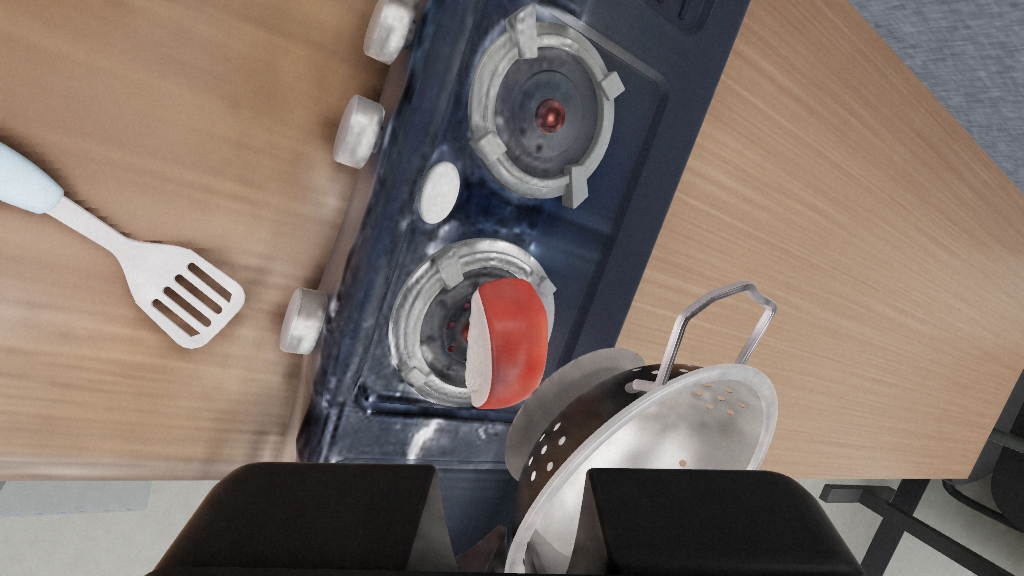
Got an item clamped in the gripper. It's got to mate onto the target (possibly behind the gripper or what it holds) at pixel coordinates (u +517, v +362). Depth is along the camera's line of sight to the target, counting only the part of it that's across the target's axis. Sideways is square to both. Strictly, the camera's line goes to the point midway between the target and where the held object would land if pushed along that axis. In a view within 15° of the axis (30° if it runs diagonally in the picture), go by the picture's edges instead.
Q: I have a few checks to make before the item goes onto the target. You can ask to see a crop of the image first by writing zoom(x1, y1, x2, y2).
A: zoom(420, 280, 690, 550)
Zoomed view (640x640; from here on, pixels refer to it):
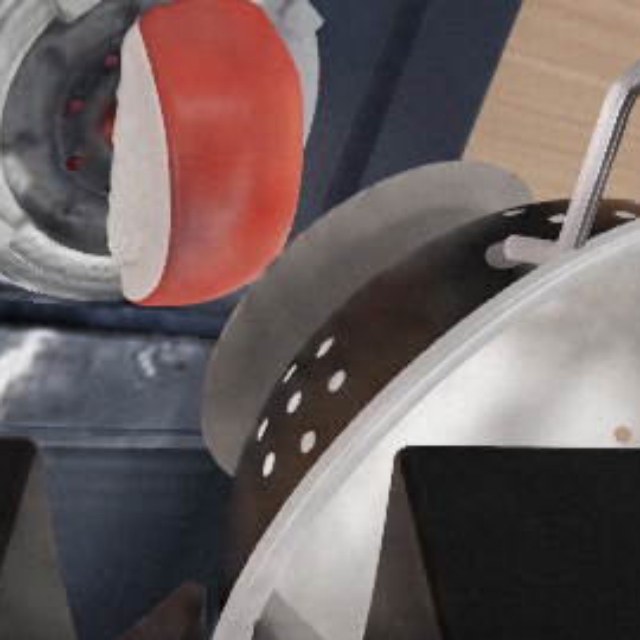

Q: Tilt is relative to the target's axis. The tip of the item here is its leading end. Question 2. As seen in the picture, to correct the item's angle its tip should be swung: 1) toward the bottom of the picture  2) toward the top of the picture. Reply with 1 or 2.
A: 1

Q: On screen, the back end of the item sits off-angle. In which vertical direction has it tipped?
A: Down

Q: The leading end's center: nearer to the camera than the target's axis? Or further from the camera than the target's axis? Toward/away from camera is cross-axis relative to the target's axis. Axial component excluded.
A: Further

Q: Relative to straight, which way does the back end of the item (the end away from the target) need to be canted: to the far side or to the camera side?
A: Camera side

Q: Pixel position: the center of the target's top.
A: (231, 195)

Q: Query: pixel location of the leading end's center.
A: (380, 330)

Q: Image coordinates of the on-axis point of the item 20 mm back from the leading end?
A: (465, 428)

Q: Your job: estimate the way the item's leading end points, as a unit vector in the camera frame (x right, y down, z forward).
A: [-0.47, -0.47, 0.75]

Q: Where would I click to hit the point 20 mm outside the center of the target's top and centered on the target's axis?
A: (291, 246)

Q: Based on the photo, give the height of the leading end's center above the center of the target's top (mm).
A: 40.2 mm

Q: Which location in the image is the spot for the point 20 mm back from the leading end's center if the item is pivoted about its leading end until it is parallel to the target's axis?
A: (467, 405)

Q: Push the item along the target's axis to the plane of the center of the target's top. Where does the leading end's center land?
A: (247, 215)

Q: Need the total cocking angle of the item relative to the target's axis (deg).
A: 11.6 degrees
